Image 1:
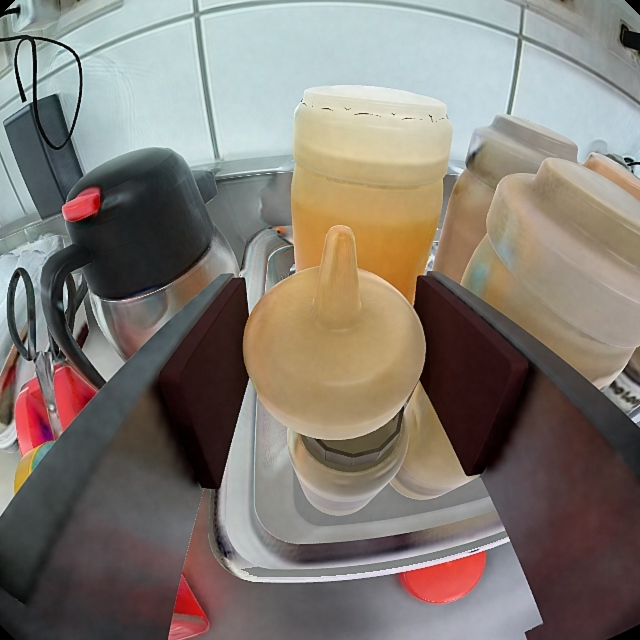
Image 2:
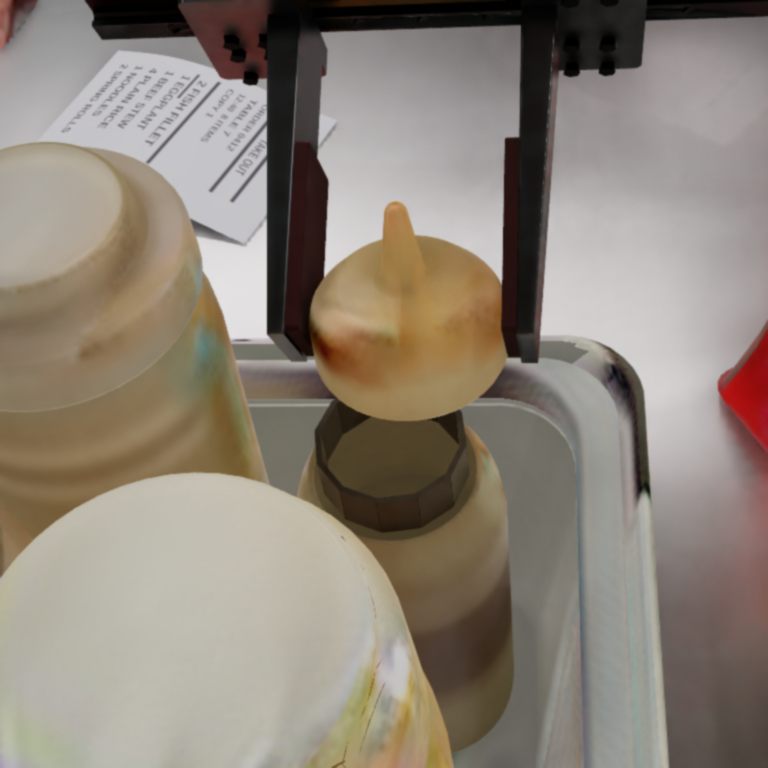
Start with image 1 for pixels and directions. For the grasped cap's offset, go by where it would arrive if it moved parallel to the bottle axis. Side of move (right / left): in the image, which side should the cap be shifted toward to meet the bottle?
Right

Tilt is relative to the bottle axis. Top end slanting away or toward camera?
toward

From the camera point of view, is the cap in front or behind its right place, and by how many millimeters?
In front, 2.6 mm
